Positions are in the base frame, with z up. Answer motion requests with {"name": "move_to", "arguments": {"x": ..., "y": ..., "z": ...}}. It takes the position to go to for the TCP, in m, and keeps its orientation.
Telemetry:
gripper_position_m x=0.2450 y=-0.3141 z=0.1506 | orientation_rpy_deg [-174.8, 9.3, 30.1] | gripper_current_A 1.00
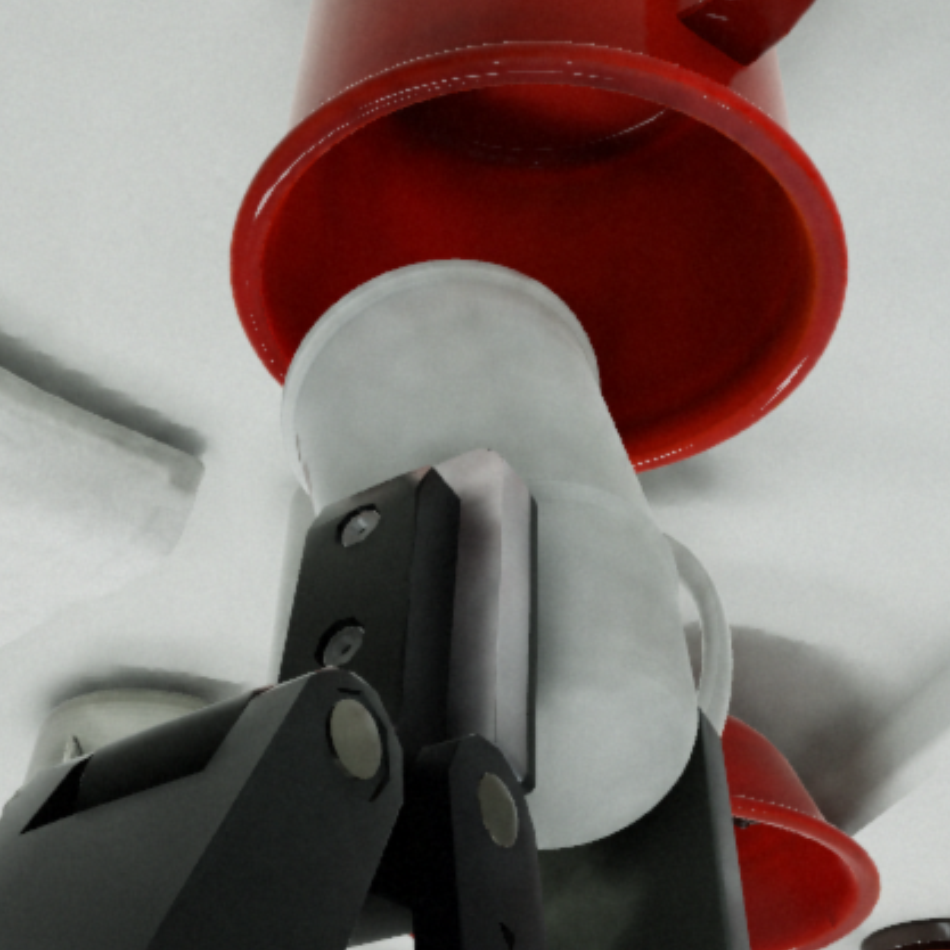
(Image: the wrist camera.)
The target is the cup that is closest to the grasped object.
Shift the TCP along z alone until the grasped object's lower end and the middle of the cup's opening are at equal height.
{"name": "move_to", "arguments": {"x": 0.2450, "y": -0.3141, "z": 0.1320}}

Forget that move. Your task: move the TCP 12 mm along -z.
{"name": "move_to", "arguments": {"x": 0.2450, "y": -0.3141, "z": 0.1386}}
